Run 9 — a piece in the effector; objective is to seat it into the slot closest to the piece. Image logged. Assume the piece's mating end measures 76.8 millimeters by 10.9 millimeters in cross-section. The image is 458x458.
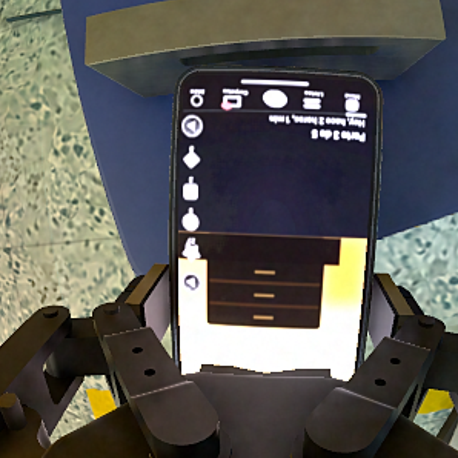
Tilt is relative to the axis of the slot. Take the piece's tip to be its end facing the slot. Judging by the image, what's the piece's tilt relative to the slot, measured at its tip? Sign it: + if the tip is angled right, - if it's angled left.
7°
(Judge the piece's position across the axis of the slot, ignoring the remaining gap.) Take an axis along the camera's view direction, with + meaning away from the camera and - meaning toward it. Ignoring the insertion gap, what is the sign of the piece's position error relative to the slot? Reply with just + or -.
-
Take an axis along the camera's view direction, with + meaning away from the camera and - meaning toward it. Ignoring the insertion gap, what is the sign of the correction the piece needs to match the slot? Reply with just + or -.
+
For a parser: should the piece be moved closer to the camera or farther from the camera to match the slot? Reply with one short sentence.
It should be moved farther from the camera.
